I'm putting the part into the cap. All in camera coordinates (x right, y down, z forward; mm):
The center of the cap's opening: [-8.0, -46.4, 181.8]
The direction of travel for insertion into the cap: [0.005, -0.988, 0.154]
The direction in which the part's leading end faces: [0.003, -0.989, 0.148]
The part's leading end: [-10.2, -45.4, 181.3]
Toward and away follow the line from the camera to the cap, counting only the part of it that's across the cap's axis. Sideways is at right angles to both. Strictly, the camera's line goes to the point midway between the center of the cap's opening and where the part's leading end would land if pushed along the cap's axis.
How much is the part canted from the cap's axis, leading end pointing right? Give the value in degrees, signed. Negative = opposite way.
0
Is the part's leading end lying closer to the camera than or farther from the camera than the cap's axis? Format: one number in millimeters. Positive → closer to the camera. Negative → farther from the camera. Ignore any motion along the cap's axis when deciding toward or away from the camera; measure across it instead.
0.2
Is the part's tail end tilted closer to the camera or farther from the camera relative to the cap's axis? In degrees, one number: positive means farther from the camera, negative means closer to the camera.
0
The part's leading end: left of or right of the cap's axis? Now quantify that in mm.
Left, 2.2 mm
